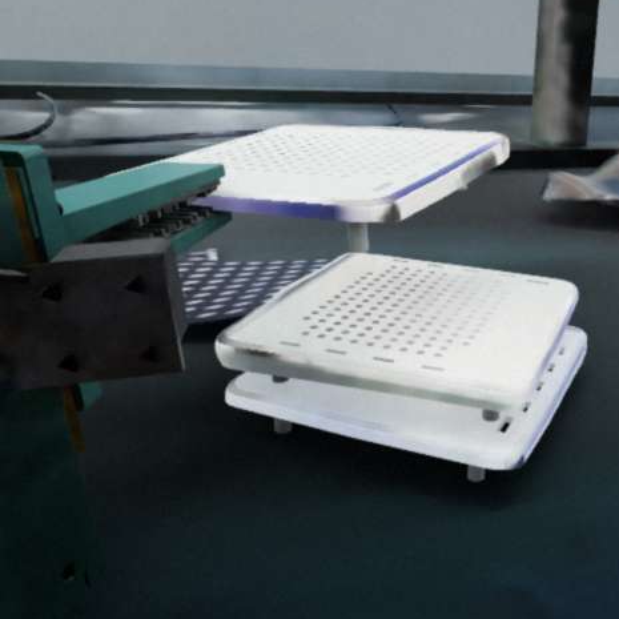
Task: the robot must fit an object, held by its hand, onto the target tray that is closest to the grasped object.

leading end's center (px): (325, 207)
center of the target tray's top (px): (416, 305)
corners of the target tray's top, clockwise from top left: (199, 337), (344, 248), (581, 280), (528, 392)
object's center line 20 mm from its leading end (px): (320, 158)
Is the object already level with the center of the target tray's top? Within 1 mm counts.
no
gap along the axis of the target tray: 39 mm
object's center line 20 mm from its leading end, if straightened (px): (324, 157)
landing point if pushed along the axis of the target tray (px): (326, 299)
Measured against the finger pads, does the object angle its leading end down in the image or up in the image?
down
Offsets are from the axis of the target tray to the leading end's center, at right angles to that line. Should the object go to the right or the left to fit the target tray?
It should go to the right.
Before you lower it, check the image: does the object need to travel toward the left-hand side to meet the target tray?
No
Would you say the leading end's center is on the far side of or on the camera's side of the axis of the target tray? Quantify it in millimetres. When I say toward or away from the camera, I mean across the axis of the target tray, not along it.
far side, 7 mm
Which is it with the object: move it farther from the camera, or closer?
Move it closer to the camera, 7 mm.
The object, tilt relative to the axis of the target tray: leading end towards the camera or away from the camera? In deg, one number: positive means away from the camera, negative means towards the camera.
1
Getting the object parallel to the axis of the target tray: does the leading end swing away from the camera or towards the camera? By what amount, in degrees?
towards, 1 degree
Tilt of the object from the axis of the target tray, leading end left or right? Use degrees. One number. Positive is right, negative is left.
5
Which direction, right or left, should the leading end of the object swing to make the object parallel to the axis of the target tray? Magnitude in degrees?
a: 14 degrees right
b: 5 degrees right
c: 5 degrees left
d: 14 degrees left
c
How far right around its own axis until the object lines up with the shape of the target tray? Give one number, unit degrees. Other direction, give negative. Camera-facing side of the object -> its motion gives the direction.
6
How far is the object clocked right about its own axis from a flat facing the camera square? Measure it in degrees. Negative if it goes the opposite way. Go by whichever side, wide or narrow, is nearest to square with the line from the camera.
-35
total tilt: 5 degrees
